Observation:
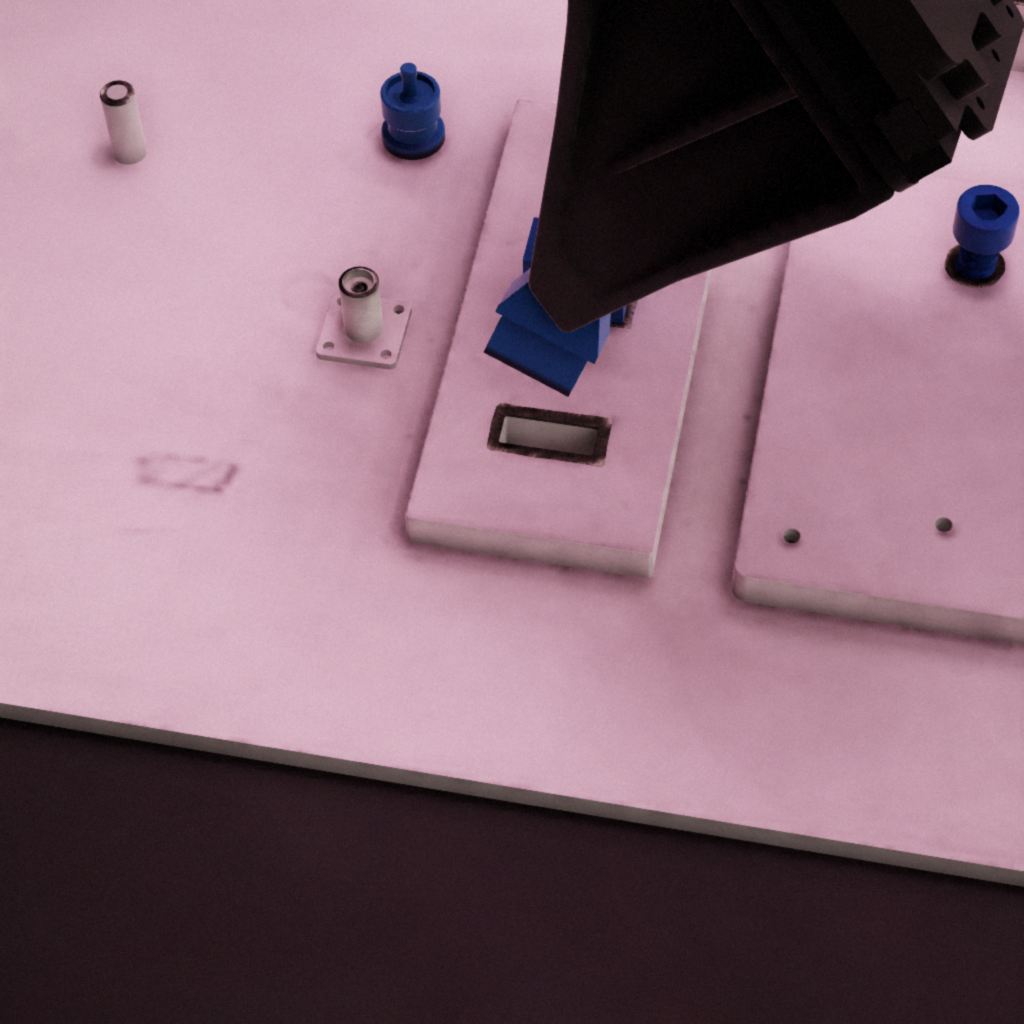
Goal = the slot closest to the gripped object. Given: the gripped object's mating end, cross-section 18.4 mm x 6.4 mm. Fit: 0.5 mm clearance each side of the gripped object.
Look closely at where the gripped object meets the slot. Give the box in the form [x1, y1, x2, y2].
[360, 290, 620, 550]
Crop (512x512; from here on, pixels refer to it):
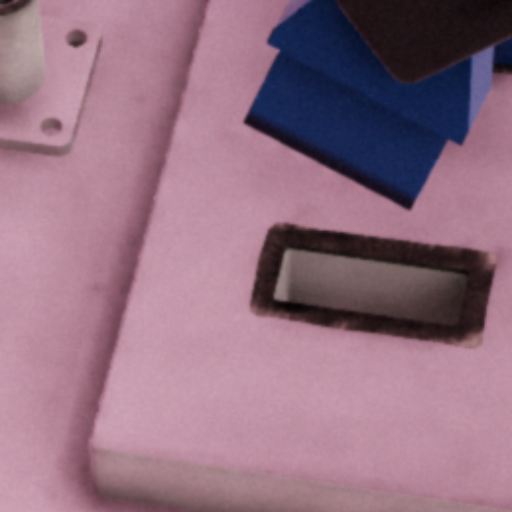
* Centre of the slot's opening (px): (371, 284)
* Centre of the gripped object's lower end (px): (335, 150)
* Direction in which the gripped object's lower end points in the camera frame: [-0.38, 0.70, 0.60]
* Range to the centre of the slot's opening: 48.9 cm
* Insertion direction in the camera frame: [0.02, 0.57, 0.82]
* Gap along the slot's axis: 23.2 mm
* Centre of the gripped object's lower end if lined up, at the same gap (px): (369, 143)
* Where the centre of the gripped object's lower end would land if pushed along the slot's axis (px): (338, 291)

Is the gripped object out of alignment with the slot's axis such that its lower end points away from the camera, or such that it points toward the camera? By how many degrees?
Toward, 14.3 degrees

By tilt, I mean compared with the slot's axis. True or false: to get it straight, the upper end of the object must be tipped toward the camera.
True

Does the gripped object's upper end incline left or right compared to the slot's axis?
Right

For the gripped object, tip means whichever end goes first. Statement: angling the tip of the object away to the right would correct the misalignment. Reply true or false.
true

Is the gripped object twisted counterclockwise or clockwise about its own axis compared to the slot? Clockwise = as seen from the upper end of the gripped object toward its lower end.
Clockwise

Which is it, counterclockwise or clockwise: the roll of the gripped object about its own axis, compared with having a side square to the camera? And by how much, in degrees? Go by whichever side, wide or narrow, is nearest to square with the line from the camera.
Clockwise, 0.7 degrees

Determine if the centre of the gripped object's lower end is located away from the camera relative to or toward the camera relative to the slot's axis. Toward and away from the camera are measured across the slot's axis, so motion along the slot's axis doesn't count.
Toward

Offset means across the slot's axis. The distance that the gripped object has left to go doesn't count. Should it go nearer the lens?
No
